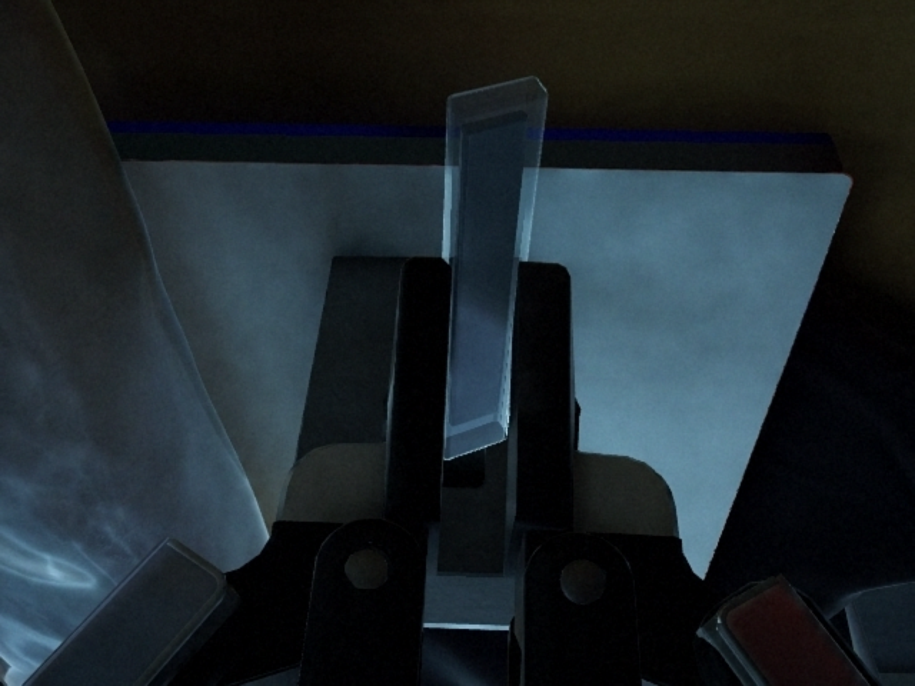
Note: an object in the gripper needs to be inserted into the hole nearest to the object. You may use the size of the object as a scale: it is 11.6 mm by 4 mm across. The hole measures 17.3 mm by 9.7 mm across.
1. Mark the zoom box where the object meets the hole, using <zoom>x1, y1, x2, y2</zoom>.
<zoom>350, 290, 620, 560</zoom>
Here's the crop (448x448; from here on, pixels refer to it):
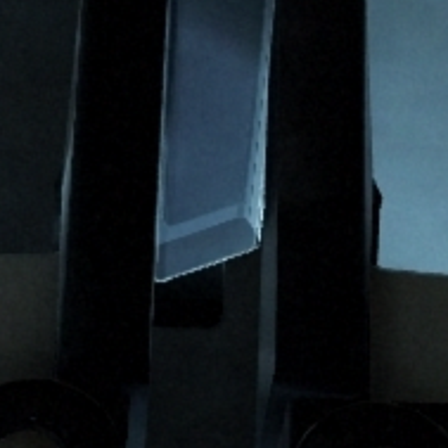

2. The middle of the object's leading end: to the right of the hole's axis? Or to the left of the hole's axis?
Right

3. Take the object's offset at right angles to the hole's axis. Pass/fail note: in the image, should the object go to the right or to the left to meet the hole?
To the left

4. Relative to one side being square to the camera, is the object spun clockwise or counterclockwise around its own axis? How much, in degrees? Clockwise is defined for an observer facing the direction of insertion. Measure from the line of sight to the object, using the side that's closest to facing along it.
28 deg counterclockwise

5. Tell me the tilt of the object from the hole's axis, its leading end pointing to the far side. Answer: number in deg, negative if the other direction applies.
-1

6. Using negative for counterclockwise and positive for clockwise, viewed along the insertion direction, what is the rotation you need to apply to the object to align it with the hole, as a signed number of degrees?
+27°

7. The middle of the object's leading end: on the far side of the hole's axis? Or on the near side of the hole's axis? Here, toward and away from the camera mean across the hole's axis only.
Near side

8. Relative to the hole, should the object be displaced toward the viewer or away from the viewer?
Away from the viewer

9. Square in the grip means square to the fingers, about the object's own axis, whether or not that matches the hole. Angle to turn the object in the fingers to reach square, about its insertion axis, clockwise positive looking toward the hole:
+26°

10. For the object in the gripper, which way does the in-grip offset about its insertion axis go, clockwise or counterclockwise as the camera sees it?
counterclockwise

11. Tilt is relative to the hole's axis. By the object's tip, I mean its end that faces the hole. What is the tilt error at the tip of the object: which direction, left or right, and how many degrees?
Left, 5°

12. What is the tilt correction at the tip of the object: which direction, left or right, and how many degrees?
Right, 5°
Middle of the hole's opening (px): (140, 286)
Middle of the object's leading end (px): (200, 253)
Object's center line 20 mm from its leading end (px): (210, 126)
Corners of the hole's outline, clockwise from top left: (62, 245), (225, 248), (222, 328), (52, 324)
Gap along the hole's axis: 6 mm
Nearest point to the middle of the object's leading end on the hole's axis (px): (136, 252)
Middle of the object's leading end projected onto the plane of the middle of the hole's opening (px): (203, 287)
